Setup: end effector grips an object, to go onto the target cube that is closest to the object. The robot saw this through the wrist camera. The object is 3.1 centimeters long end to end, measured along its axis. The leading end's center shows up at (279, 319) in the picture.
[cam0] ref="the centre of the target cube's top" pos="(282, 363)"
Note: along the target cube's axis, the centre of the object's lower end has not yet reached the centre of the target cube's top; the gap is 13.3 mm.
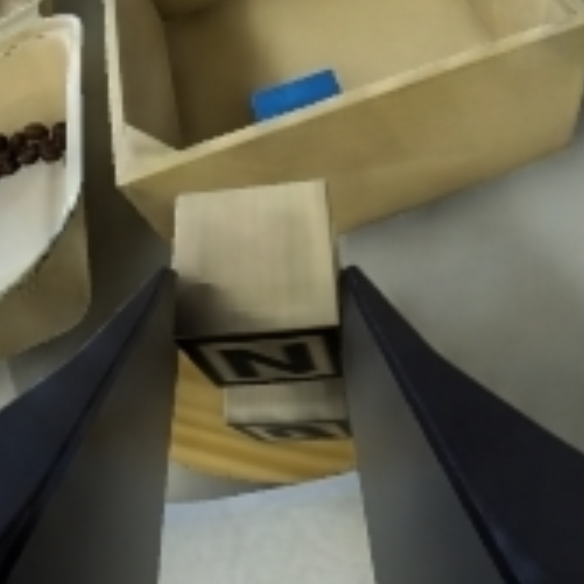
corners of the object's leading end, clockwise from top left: (215, 266), (339, 253), (352, 377), (214, 388)
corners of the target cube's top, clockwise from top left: (225, 310), (342, 300), (348, 419), (222, 425)
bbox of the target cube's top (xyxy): [222, 300, 348, 425]
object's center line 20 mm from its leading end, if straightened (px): (253, 287)
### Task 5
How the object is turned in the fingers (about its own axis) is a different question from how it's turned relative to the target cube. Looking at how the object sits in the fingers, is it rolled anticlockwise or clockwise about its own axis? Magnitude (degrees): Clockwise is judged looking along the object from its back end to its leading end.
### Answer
1 degree anticlockwise
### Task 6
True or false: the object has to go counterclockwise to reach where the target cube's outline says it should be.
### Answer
False.
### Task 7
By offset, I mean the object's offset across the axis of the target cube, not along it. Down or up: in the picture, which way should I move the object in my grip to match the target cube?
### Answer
down
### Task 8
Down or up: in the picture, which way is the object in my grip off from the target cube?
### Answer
up
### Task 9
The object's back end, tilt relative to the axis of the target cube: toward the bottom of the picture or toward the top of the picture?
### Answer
up
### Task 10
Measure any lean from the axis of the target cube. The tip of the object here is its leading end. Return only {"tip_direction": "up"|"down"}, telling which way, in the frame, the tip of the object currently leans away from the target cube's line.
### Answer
{"tip_direction": "down"}
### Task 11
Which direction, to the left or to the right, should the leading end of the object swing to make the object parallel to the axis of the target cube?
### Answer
right
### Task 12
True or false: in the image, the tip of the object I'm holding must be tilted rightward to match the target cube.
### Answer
True
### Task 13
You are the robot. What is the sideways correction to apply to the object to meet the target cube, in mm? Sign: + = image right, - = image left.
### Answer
-2.4 mm
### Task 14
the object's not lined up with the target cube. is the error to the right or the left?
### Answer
to the right
